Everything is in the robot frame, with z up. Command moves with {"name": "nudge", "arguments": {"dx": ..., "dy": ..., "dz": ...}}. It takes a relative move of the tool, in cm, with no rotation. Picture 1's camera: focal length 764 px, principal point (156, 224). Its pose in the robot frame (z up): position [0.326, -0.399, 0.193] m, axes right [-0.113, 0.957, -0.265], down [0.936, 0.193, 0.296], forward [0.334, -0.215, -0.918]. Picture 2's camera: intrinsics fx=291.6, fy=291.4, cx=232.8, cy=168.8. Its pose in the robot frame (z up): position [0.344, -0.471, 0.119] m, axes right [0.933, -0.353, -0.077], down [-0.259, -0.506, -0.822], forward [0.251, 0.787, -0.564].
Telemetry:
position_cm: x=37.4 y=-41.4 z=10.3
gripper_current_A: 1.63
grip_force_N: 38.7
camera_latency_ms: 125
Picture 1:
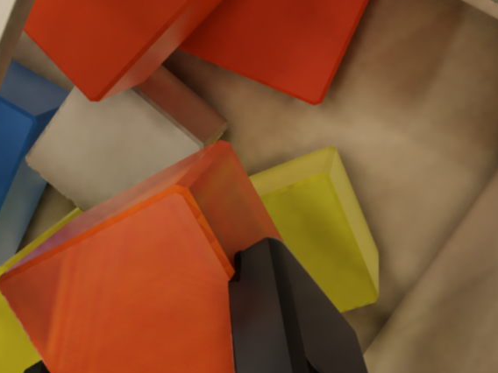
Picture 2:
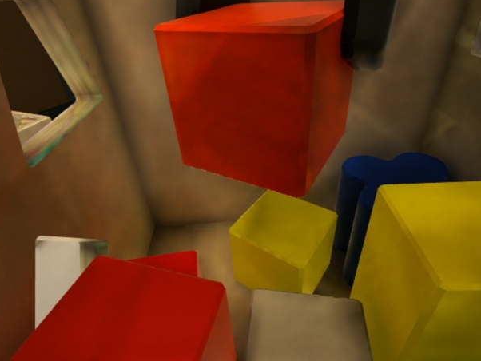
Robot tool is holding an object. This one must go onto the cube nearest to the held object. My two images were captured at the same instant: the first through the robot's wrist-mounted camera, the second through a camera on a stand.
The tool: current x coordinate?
37.4
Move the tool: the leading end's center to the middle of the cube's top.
{"name": "nudge", "arguments": {"dx": 1.2, "dy": 1.2, "dz": -4.0}}
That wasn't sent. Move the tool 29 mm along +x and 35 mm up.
{"name": "nudge", "arguments": {"dx": 2.9, "dy": 0.0, "dz": 3.5}}
